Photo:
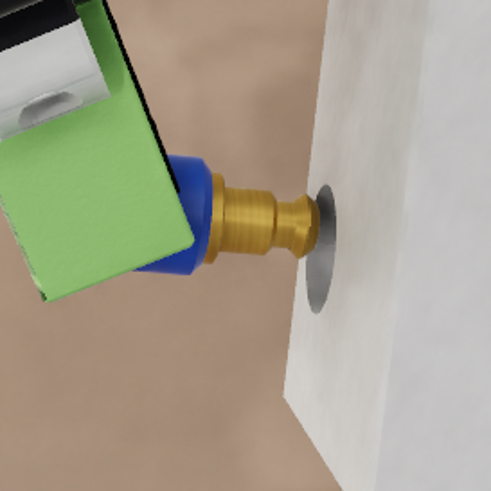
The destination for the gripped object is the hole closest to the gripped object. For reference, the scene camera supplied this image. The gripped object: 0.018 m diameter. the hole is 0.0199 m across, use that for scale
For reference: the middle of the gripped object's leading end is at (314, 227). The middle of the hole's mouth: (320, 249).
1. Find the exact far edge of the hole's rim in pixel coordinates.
(306, 247)
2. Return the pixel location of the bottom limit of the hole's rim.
(315, 314)
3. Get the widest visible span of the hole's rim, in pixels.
130 px
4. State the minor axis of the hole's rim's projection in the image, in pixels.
29 px
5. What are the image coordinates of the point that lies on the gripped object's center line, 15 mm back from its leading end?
(216, 218)
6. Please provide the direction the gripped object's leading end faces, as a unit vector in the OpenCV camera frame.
[0.99, 0.09, 0.08]
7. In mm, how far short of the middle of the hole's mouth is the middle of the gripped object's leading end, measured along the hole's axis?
1 mm
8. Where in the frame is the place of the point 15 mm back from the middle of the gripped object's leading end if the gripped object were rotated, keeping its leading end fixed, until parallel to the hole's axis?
(216, 219)
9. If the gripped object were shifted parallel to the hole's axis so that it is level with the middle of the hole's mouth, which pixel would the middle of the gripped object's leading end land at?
(323, 228)
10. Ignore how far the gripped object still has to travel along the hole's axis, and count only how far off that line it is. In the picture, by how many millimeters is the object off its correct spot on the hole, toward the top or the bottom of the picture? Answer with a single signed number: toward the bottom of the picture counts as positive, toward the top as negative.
-3 mm
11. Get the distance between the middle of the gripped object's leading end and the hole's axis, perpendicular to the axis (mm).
3 mm
